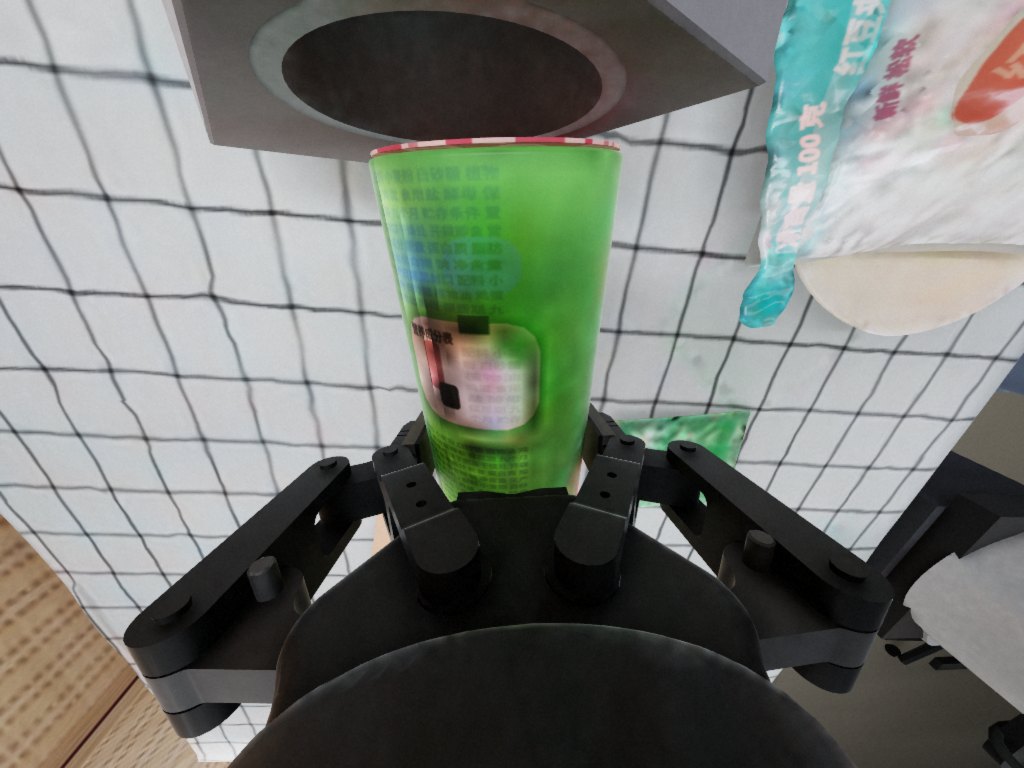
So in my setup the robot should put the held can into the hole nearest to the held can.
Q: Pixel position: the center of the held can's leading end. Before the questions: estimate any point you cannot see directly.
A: (497, 152)

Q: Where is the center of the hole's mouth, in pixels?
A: (453, 104)

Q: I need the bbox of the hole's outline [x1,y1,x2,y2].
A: [281, 11, 601, 143]

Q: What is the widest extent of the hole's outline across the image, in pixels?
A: 321 px

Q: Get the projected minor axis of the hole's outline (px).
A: 131 px

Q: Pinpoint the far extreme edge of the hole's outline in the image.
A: (462, 143)

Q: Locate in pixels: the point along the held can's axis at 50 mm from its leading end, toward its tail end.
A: (504, 323)

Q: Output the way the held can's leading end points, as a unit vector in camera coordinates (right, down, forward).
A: [-0.03, -0.85, -0.53]

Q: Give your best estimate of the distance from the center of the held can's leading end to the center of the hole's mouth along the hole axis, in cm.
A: 0.76 cm

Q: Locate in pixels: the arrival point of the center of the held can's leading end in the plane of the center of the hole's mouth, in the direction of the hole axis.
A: (496, 118)

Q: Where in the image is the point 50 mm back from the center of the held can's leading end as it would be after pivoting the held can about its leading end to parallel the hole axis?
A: (502, 329)

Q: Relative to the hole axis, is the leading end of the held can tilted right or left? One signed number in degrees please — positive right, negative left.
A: -1.3

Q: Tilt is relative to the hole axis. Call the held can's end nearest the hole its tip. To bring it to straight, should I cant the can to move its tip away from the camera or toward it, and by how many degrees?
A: Tip away from the camera, 7.2°

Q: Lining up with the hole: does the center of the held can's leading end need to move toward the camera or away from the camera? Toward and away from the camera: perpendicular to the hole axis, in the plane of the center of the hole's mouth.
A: Toward

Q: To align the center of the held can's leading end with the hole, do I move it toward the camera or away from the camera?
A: Toward
